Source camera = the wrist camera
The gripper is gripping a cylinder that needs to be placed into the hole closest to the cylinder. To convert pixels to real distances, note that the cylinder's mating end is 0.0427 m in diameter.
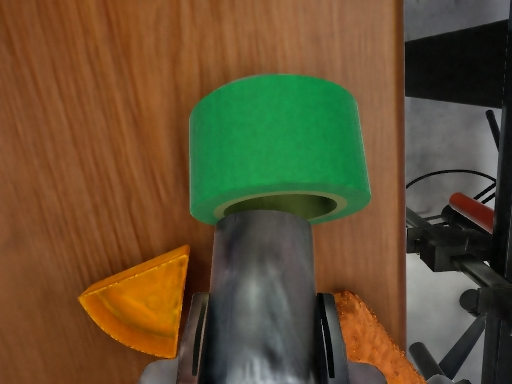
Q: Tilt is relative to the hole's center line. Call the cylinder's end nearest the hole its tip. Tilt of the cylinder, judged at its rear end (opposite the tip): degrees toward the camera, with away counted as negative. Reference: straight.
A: 11.2°
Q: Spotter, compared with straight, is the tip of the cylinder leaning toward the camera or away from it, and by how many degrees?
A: Away from the camera, 11.2°
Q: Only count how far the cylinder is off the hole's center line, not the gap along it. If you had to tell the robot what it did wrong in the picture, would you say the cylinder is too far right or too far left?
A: I'd say it's too far left.
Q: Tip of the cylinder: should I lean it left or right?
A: Left.
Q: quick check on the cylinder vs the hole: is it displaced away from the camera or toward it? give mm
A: away from the camera, 11.0 mm
